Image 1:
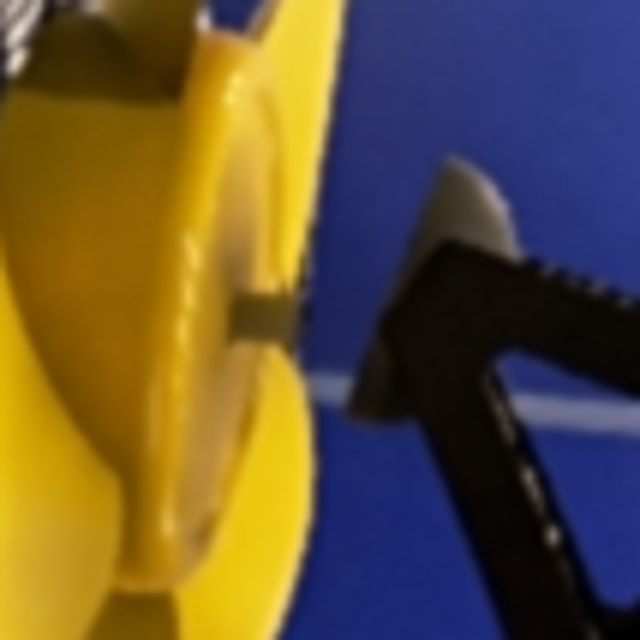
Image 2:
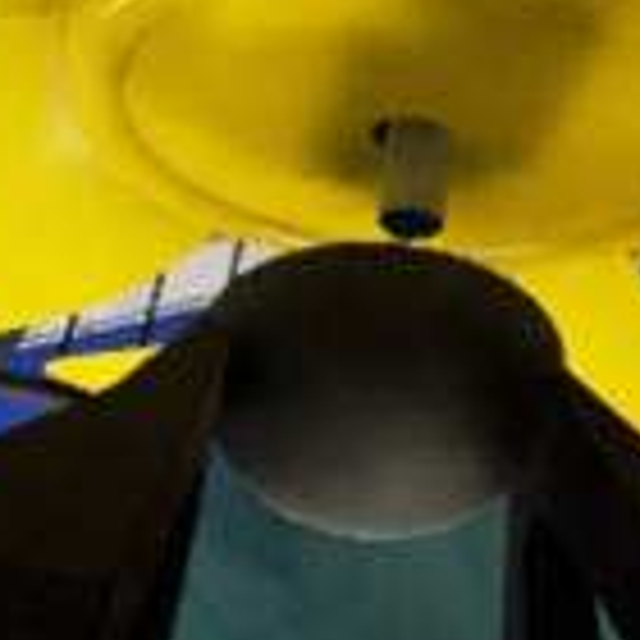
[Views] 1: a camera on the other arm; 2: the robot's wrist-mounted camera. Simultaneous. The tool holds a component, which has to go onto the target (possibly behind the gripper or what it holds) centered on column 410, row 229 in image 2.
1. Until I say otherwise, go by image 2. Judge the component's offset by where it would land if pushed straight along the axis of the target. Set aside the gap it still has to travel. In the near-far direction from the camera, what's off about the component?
It's too far from the camera.
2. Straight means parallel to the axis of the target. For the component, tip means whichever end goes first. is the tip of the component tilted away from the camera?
yes
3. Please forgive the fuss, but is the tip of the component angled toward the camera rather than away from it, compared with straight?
No
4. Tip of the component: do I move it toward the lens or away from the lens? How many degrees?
Toward the lens, 16°
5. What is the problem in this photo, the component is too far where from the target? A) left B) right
A
